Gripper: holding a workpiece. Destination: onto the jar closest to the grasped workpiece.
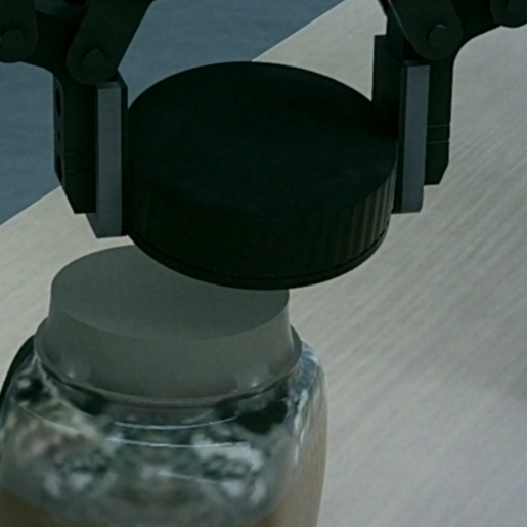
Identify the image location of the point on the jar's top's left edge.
(49, 285)
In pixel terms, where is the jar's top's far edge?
(173, 242)
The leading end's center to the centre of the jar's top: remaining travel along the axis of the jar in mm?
18.3 mm
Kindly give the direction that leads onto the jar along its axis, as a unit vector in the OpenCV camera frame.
[-0.03, 0.92, 0.39]
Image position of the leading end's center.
(252, 206)
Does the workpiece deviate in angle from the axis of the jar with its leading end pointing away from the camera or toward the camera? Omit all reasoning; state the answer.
Away
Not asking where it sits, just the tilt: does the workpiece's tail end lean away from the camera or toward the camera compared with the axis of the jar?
Toward
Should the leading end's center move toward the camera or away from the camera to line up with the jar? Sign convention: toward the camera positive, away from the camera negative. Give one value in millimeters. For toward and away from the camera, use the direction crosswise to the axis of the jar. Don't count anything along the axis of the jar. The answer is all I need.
+7.7
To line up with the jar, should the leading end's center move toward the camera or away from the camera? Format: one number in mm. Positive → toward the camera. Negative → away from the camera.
+7.7
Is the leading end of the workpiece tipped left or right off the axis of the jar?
Left
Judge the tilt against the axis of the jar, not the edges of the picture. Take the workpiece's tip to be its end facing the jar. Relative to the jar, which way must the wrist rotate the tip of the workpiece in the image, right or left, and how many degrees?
Right, 2 degrees
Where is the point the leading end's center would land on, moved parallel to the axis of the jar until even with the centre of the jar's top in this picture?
(249, 279)
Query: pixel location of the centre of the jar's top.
(170, 289)
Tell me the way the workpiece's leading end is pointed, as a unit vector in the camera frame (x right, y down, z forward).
[-0.05, 0.80, 0.60]
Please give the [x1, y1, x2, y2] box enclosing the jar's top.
[51, 243, 289, 340]
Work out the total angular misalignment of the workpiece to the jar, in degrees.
14°
